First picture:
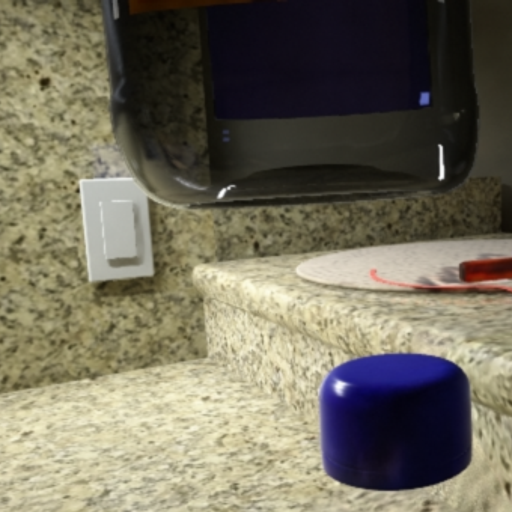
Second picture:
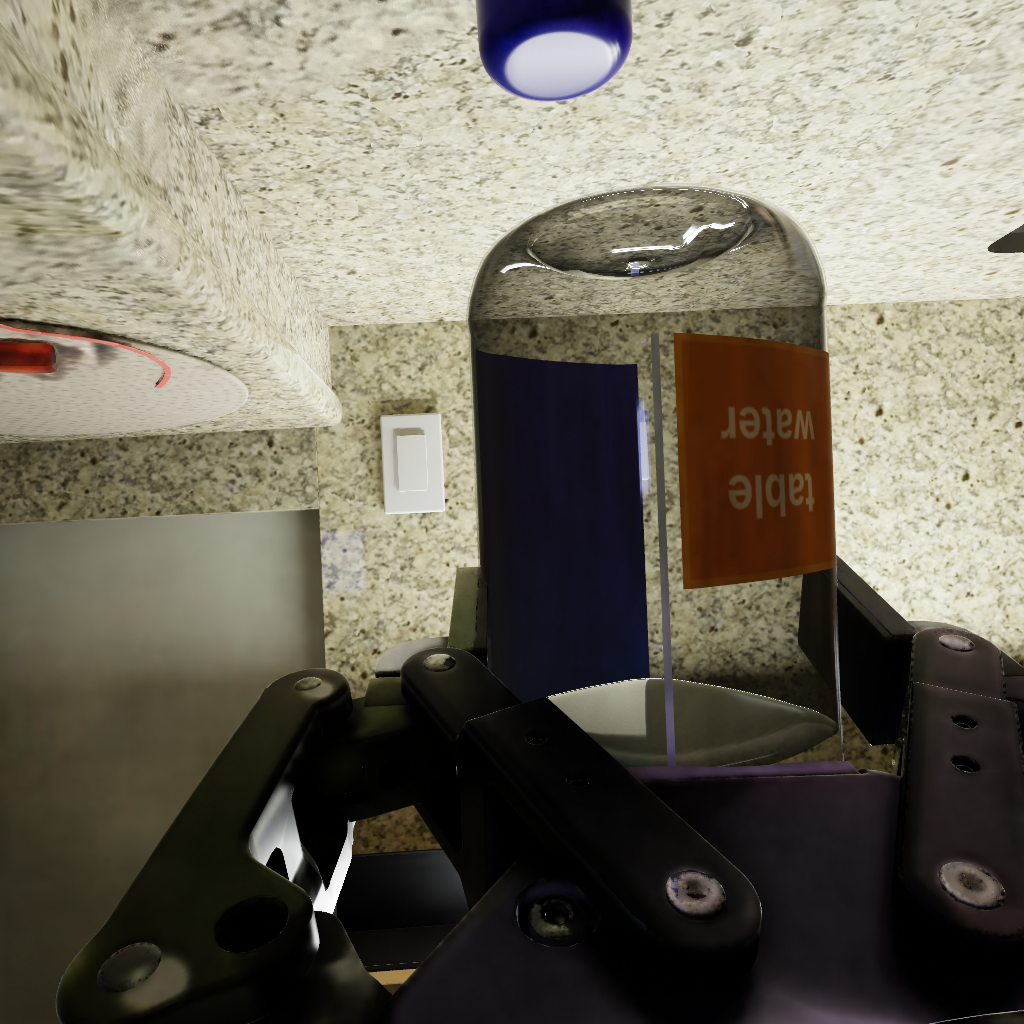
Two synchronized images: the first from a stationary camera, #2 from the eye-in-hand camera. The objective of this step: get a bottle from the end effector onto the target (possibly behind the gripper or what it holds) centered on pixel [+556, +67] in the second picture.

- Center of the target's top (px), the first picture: (394, 366)
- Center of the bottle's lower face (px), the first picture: (316, 201)
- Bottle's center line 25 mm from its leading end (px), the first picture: (306, 64)
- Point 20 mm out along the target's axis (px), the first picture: (390, 268)
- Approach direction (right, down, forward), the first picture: [0.03, 0.99, 0.13]
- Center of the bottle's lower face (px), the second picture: (637, 234)
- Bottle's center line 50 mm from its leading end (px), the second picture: (646, 484)
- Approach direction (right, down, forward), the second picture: [-0.05, -1.00, 0.05]
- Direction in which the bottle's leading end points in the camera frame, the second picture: [-0.04, -1.00, -0.02]
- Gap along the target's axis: 34 mm
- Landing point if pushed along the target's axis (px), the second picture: (627, 70)
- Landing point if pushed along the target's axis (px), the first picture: (326, 378)
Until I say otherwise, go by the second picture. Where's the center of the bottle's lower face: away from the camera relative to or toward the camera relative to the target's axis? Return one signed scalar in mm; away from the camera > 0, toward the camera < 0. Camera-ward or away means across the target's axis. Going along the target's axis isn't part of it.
4
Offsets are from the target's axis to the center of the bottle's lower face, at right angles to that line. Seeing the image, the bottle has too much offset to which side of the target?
The right
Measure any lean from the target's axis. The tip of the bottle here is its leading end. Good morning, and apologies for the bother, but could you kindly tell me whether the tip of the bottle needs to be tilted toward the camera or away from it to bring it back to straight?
Away
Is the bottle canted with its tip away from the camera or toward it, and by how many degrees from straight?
Tip toward the camera, 4°
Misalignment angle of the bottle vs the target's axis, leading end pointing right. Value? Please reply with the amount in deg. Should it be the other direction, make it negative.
1
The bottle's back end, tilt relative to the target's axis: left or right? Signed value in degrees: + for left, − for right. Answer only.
1
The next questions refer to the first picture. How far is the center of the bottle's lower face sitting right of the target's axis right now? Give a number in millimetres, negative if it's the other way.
-13
